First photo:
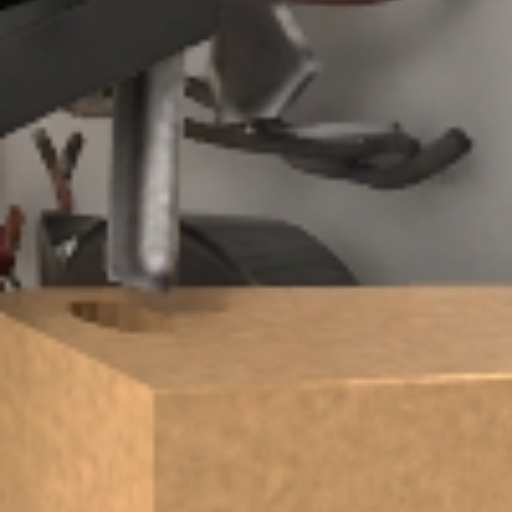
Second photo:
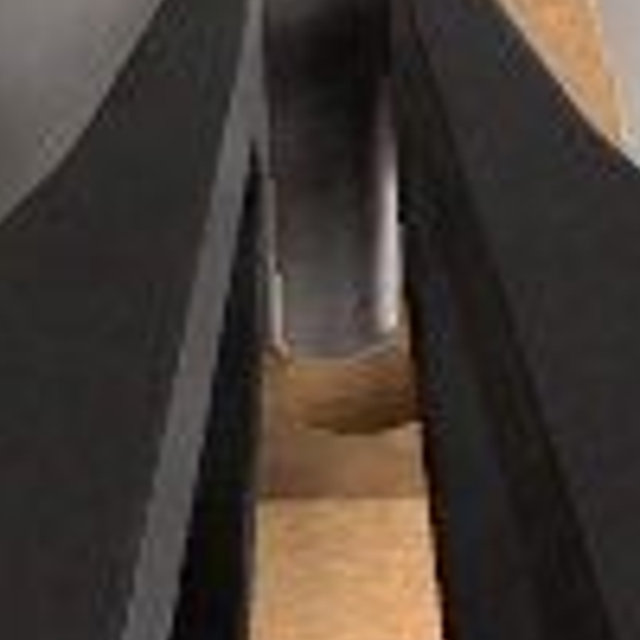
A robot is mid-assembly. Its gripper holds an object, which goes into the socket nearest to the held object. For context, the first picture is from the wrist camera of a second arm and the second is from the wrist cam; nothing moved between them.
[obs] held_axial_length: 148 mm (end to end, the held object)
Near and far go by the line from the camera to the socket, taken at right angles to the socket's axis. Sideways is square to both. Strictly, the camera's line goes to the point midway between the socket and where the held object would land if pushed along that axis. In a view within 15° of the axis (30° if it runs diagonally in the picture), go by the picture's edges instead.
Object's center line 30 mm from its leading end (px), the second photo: (323, 101)
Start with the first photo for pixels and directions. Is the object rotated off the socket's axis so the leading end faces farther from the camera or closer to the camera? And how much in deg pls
Closer, 1.6°
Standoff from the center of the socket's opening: 2.3 mm
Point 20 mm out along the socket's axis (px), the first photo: (123, 150)
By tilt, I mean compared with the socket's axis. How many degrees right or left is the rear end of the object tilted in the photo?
2.2° right.
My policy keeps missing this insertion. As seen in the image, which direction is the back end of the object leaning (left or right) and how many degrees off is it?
Right, 2.2 degrees
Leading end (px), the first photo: (139, 293)
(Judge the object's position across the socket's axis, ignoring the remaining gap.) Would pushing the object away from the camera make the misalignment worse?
Yes
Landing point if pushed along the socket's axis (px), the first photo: (139, 312)
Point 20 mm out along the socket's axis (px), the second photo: (357, 247)
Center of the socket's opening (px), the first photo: (123, 317)
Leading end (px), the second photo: (331, 347)
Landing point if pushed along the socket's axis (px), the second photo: (332, 361)
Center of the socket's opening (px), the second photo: (357, 387)
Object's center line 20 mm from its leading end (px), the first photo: (147, 127)
